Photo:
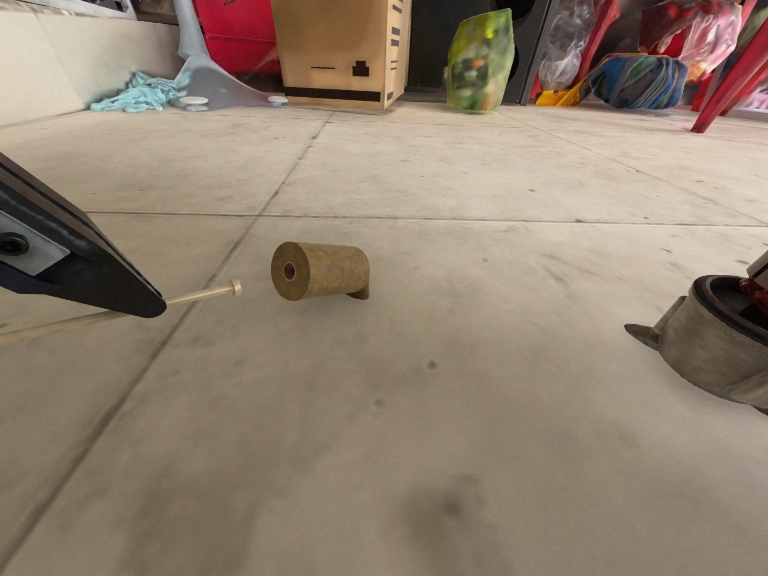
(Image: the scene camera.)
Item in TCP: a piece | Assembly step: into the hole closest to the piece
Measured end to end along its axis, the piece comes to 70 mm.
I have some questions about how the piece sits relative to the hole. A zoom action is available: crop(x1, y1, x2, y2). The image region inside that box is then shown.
crop(120, 180, 310, 370)
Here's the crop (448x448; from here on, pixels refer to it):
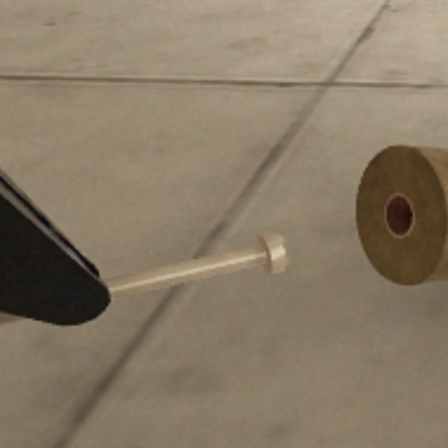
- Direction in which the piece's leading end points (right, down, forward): [0.69, -0.24, 0.68]
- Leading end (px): (283, 249)
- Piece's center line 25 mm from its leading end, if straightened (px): (133, 261)
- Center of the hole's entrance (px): (399, 215)
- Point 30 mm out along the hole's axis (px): (261, 220)
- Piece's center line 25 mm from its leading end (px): (128, 284)
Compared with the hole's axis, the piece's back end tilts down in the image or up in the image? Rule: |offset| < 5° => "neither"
Down
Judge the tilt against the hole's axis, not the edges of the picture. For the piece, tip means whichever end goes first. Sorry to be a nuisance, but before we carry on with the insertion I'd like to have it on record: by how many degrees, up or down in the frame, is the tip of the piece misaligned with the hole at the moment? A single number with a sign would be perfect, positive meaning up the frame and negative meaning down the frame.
+9°
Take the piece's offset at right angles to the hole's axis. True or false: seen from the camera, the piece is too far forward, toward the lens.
False
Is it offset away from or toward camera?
Away
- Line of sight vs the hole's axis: 52°
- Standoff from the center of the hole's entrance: 22.9 mm
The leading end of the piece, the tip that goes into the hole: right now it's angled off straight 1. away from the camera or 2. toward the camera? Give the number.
2
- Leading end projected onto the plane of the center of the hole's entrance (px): (382, 242)
